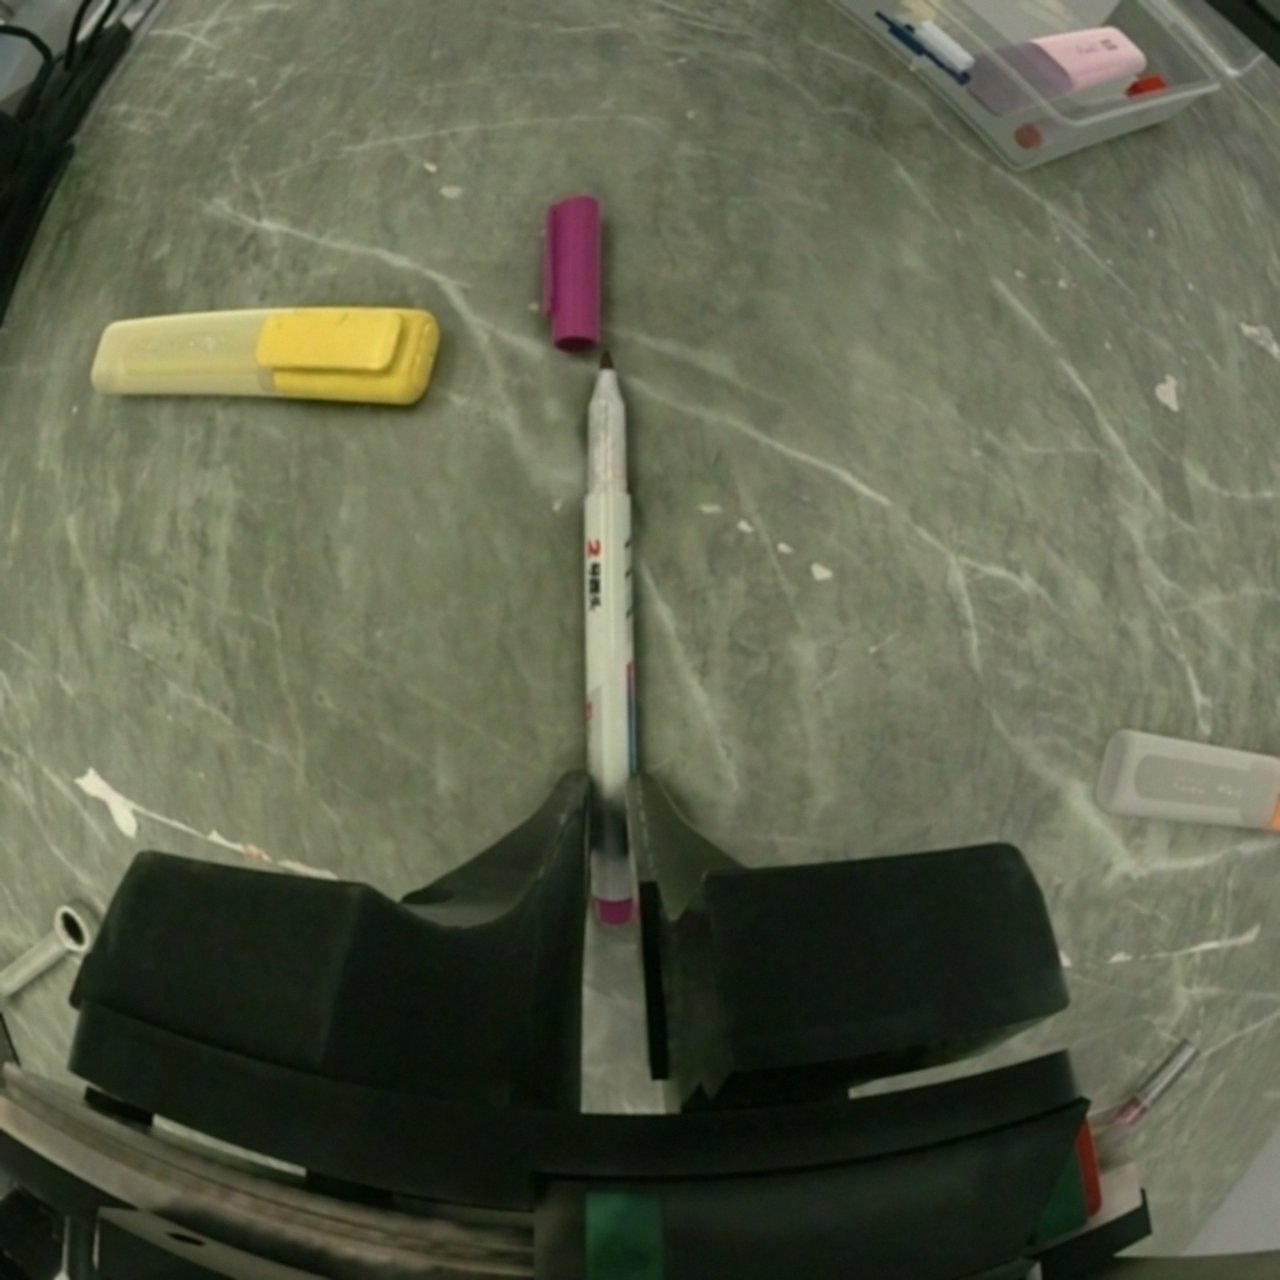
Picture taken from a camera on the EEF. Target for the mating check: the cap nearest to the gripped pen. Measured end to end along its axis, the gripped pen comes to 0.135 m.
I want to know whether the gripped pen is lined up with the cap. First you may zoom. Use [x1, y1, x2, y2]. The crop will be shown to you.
[510, 310, 700, 500]
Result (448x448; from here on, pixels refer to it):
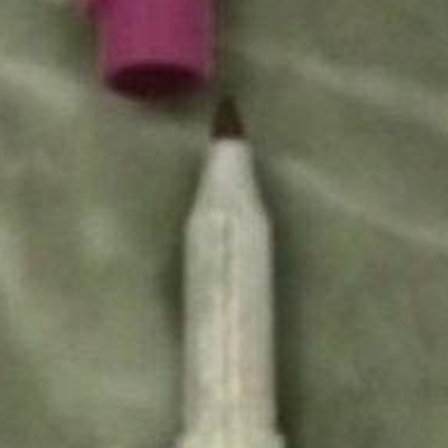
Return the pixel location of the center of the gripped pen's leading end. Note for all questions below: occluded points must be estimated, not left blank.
(227, 96)
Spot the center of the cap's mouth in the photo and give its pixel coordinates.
(155, 82)
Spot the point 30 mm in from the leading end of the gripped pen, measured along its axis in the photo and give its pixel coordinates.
(228, 386)
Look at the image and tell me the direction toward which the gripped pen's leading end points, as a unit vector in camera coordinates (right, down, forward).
[-0.01, -1.00, -0.06]
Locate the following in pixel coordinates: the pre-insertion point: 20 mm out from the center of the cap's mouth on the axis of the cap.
(156, 269)
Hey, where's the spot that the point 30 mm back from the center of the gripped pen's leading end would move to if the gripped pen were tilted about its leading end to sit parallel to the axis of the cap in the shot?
(232, 385)
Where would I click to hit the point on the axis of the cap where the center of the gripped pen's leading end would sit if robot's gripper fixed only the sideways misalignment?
(155, 99)
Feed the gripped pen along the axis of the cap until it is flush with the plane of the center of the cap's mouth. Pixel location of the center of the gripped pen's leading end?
(227, 79)
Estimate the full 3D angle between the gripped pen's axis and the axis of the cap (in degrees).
1°
